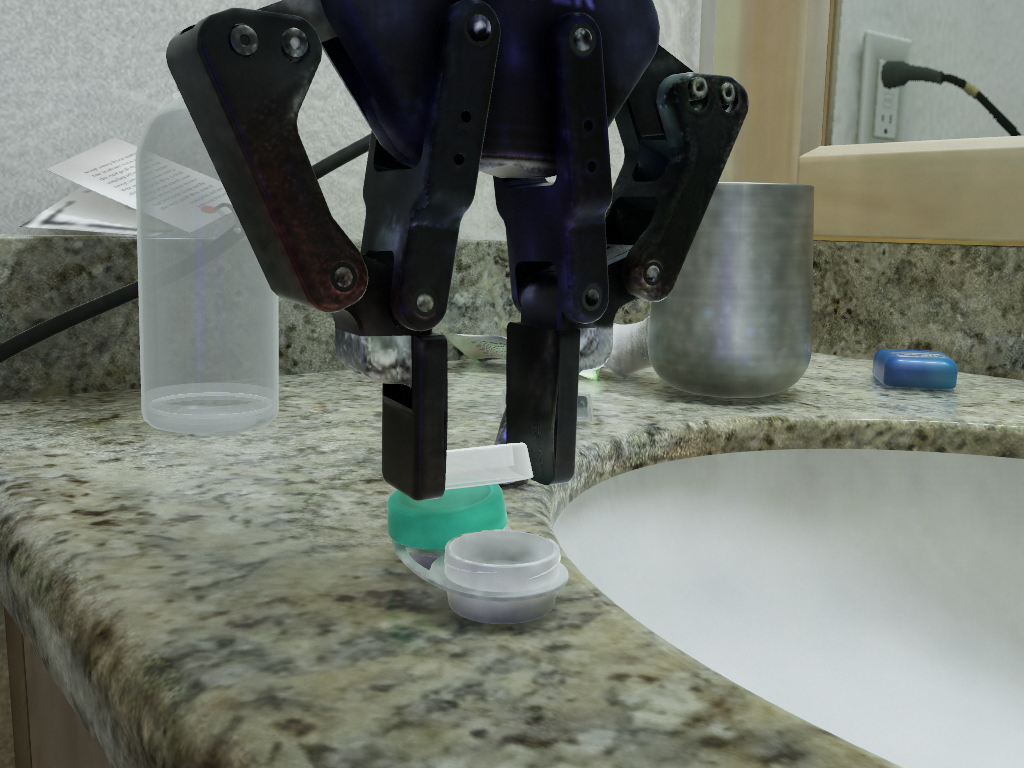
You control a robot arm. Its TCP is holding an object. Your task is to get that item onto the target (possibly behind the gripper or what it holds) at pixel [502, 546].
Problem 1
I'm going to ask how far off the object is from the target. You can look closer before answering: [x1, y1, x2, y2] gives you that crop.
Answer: [300, 360, 620, 680]
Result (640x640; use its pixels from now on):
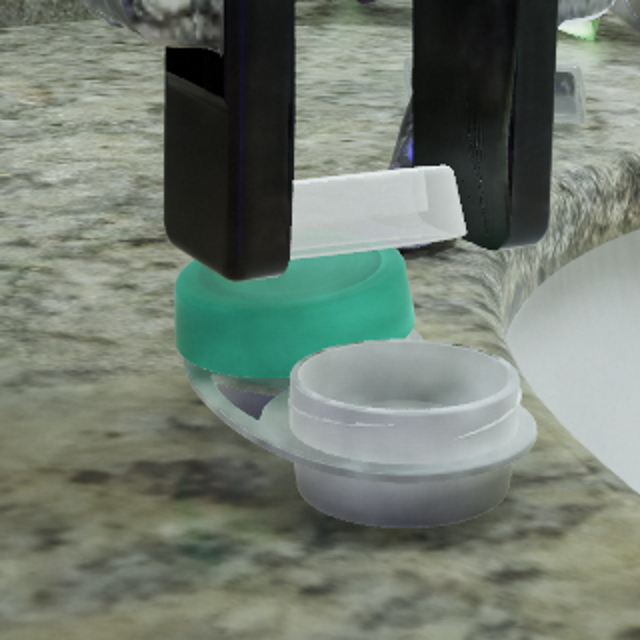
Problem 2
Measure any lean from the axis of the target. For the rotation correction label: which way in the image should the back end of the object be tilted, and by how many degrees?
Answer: Right, 7°
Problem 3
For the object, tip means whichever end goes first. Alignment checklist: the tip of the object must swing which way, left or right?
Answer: left
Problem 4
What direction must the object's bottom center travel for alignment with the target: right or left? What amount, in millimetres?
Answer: 8 mm right
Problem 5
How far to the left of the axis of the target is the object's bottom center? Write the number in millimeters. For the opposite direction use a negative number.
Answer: 8
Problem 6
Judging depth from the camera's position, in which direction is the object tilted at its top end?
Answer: Away from the camera's position
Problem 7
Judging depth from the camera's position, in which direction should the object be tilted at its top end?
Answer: Toward the camera's position
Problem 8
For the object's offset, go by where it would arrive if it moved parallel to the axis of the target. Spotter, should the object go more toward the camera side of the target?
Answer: Yes
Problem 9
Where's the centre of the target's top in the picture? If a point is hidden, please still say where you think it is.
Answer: [404, 373]
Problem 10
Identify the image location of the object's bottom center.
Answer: [337, 249]
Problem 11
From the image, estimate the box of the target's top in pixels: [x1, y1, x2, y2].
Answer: [291, 337, 519, 412]
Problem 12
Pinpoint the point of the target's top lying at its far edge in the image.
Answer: [403, 337]
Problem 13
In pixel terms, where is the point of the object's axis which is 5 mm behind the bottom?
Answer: [333, 208]
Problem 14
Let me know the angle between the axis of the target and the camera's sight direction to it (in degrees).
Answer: 71
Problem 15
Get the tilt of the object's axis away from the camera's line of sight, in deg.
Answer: 88
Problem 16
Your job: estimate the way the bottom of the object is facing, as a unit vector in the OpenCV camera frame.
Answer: [0.11, 0.99, -0.06]
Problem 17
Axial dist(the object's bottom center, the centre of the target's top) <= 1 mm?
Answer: No
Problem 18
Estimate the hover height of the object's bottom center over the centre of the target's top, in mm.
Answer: 12
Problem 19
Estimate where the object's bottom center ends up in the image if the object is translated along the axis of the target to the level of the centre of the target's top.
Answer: [337, 341]
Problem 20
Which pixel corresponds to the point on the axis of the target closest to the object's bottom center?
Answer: [406, 276]
